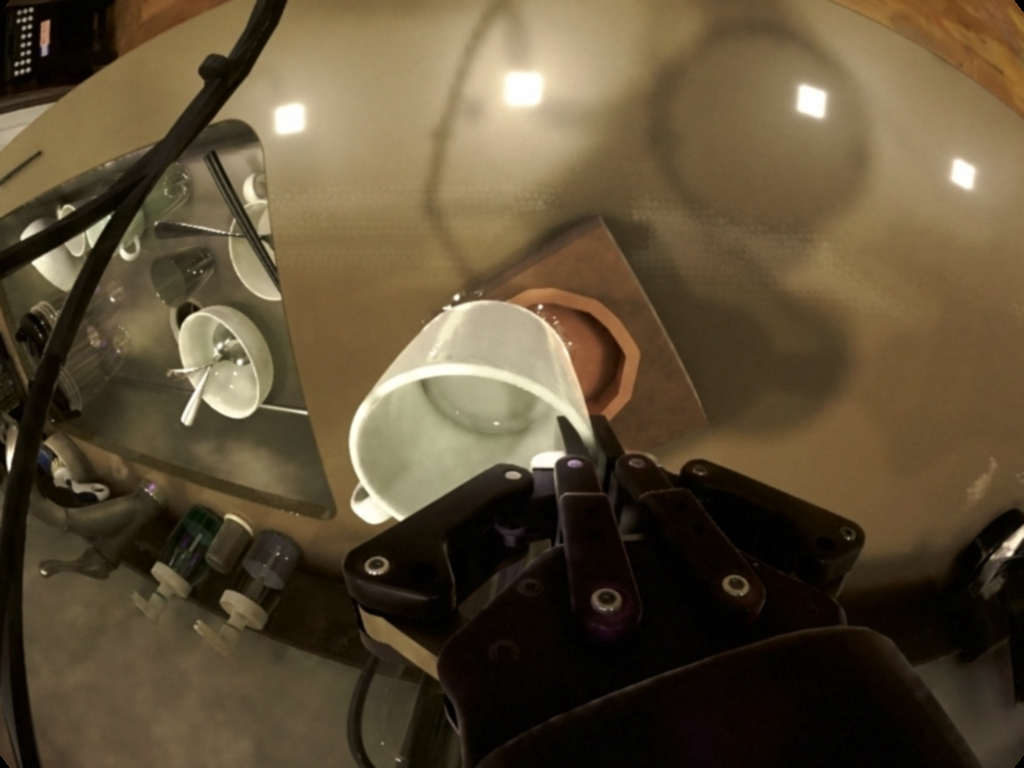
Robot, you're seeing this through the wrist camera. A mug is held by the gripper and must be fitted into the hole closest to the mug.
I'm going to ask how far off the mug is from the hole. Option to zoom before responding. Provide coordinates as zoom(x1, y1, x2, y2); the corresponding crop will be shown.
zoom(320, 120, 740, 540)
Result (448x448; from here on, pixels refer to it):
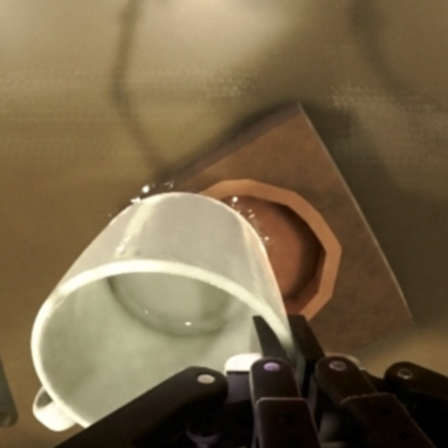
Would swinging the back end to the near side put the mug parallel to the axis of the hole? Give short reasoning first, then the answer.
If it were straight, the mug would be seen about 31° from end-on
It's seen about 33° from end-on
Its back end leans 33 - 31 = 2° to the far side, so its leading end points to the near side
Answer: Yes
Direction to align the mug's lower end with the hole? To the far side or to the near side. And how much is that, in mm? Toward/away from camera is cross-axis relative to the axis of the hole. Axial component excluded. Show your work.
Leading end at [184, 264], hole at [248, 268]
Gap along the axis ≈ 35.8 mm
Pushed straight in, it lands at [196, 230]
Its miss has a component of 25.7 px to the near side
Scale that way ≈ 1.7 px/mm
Offset = 25.7 / 1.7 = 15.1 mm
Answer: 15.1 mm to the far side
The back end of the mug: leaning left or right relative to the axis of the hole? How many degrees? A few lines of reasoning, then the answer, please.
Leading end at [184, 264]
50 mm back along its center line: [169, 338]
If it were straight, that would be at [160, 333]
The difference has a component of 10.2 px right
At about 2.78 px/mm, that's 10.2 / 2.78 = 3.7 mm
Its back end leans asin(3.7 / 50) = 4° that way, so its leading end points left
Answer: 4° right
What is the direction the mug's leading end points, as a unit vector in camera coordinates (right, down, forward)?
[0.07, -0.56, 0.83]
